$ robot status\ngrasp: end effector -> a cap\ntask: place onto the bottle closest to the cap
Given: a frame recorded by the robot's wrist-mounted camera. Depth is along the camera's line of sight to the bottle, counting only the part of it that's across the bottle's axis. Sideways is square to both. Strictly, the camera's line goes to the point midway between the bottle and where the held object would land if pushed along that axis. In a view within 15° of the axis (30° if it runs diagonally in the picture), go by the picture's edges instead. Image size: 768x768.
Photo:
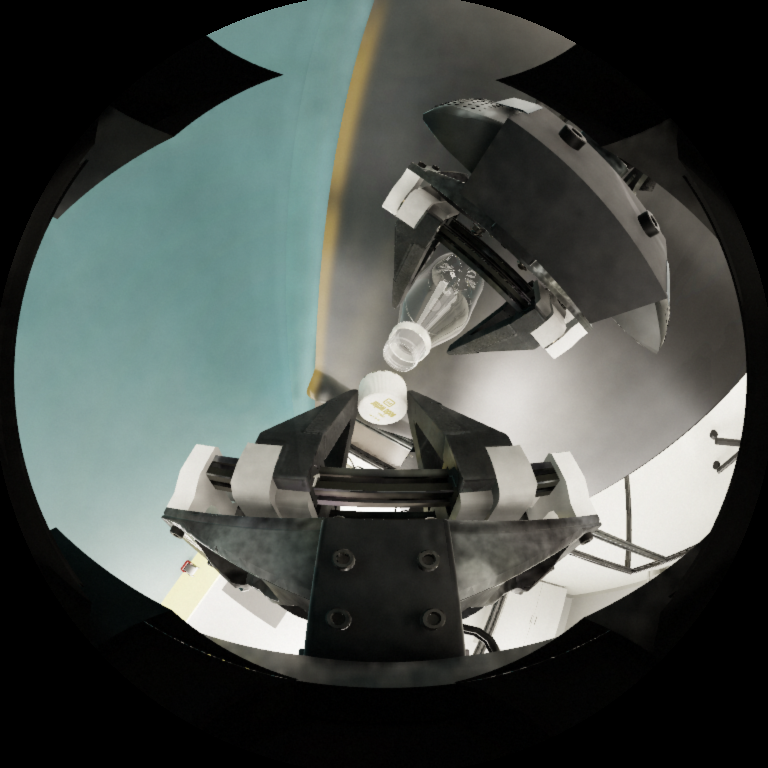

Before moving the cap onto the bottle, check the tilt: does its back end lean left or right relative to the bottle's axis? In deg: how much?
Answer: Right, 23°

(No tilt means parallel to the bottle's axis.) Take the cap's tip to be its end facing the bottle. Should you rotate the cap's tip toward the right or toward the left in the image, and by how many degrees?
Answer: Toward the right, 23°

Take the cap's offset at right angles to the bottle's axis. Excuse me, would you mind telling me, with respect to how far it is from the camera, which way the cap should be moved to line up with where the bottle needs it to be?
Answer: Nearer the camera

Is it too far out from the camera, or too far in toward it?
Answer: Too far out from the camera, 7.1 mm.

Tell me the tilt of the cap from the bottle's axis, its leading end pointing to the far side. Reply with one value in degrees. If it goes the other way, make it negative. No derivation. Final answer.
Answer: 12

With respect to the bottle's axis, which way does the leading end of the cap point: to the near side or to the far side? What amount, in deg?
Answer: Far side, 12°
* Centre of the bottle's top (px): [398, 357]
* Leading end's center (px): [382, 388]
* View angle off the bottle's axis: 43°
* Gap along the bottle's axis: 24.8 mm
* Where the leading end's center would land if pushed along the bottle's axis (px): [398, 366]
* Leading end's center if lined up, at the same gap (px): [382, 379]
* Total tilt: 26°
